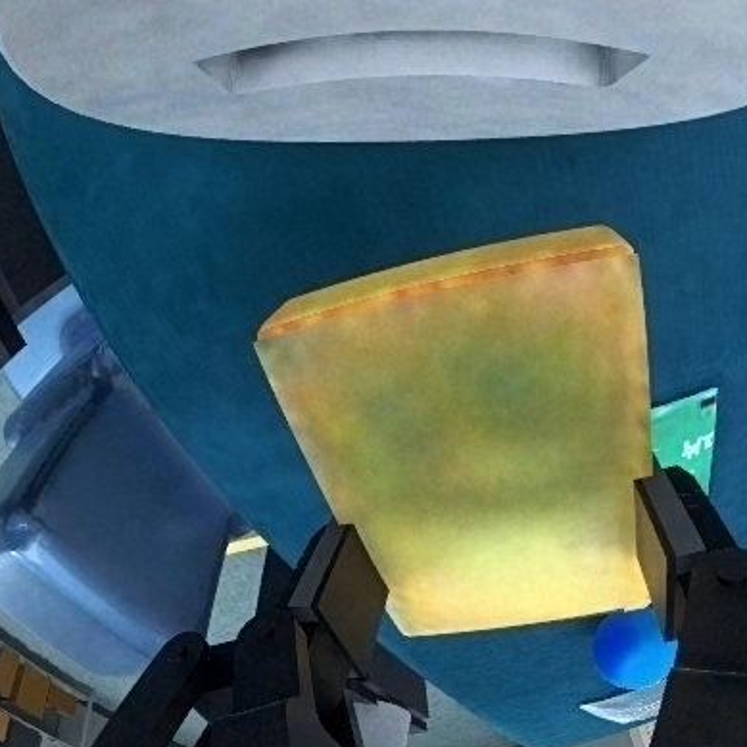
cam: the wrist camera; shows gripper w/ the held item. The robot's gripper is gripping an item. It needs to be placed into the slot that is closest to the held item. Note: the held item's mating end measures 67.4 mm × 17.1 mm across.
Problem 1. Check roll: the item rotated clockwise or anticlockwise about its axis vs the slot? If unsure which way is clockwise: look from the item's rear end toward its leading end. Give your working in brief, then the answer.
Across its leading end, its midline runs from (269, 309) to (619, 227)
Matched to the slot, that would run from (257, 320) to (608, 223)
So it's rolled about 11° anticlockwise
=> Anticlockwise
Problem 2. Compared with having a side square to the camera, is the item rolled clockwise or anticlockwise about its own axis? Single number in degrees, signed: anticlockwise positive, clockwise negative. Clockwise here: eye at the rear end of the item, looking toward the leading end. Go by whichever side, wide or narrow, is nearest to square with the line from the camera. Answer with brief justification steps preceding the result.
Across its leading end, its midline runs from (269, 309) to (619, 227)
Square to the camera, that would run from (256, 321) to (607, 223)
So it's rolled about 11° anticlockwise
=> 11
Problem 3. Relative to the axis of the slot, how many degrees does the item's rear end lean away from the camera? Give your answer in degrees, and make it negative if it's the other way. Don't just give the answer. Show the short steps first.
If it were straight, the item would be seen about 91° from end-on
It's seen about 101° from end-on
Its rear end leans 101 - 91 = 10° further from the camera, so its leading end points nearer to the camera
=> 10
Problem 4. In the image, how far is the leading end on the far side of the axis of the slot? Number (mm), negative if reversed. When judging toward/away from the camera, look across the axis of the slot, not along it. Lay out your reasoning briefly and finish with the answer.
Leading end at (430, 263), slot at (421, 55)
Gap along the axis ≈ 35.1 mm
Pushed straight in, it lands at (431, 72)
Its miss has a component of 18.0 px further from the camera
Scale that way ≈ 2.22 px/mm
Offset = 18.0 / 2.22 = 8.1 mm
=> 8.1
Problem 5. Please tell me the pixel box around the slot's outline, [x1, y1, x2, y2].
[190, 55, 651, 95]
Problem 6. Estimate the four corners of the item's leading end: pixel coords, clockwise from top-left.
(250, 324), (285, 297), (609, 221), (631, 235)
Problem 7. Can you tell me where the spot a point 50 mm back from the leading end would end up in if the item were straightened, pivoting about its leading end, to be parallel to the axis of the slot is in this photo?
(441, 516)
